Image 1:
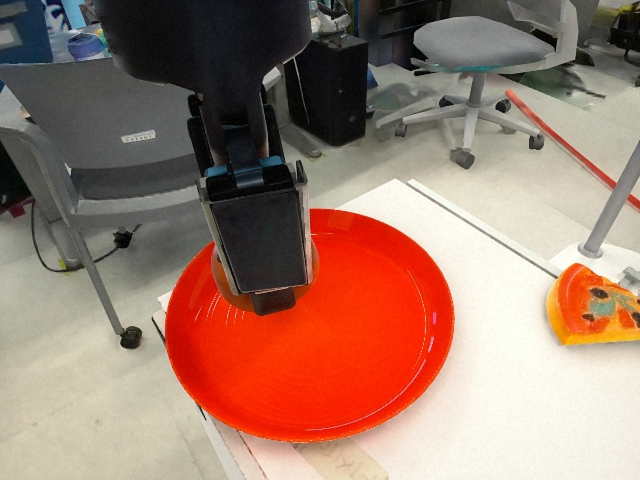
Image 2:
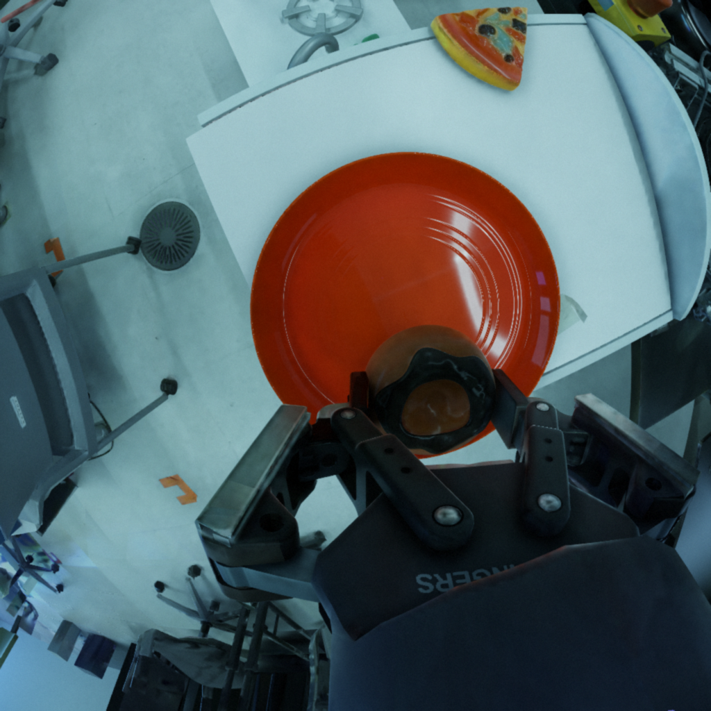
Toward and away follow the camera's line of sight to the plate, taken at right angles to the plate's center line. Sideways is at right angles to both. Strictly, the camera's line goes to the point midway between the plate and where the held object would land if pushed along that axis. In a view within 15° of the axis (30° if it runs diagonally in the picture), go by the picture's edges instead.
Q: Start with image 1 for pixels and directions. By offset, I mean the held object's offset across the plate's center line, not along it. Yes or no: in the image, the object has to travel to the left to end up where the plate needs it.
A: No

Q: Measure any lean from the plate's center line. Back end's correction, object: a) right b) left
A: a

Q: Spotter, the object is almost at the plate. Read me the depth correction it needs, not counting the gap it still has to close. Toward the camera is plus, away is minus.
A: -2.1 mm

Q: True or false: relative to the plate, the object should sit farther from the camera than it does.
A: True

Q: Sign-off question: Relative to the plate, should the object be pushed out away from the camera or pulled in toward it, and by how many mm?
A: Out away from the camera, 2.1 mm
